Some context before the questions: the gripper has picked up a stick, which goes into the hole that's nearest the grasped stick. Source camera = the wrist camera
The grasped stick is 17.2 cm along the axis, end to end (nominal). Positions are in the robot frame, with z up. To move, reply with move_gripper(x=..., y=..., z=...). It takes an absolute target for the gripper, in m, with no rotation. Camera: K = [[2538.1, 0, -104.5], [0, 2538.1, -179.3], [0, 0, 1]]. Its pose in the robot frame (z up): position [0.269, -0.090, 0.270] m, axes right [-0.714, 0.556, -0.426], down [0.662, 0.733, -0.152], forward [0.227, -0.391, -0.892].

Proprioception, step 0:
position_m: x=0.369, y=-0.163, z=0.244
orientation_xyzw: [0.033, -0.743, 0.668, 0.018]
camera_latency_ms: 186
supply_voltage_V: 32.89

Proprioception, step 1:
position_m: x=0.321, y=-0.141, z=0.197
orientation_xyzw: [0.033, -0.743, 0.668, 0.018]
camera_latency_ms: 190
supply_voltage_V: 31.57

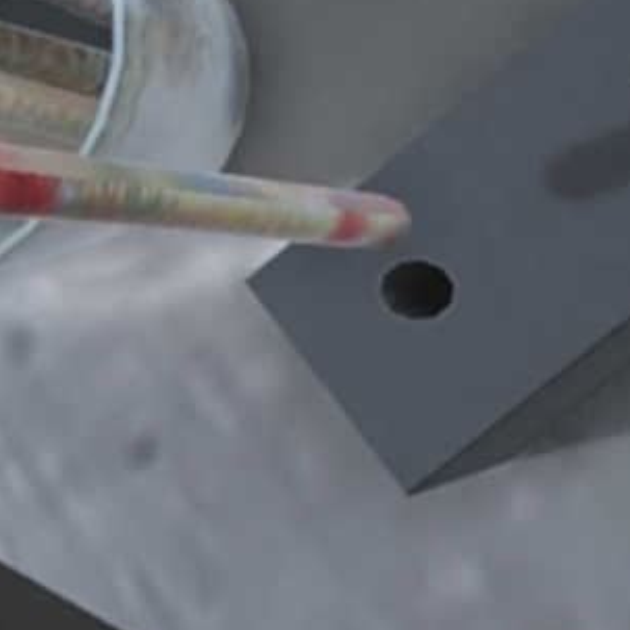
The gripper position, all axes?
x=0.321, y=-0.141, z=0.197

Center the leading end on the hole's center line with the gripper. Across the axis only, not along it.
move_gripper(x=0.325, y=-0.137, z=0.197)

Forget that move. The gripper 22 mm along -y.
move_gripper(x=0.321, y=-0.163, z=0.197)
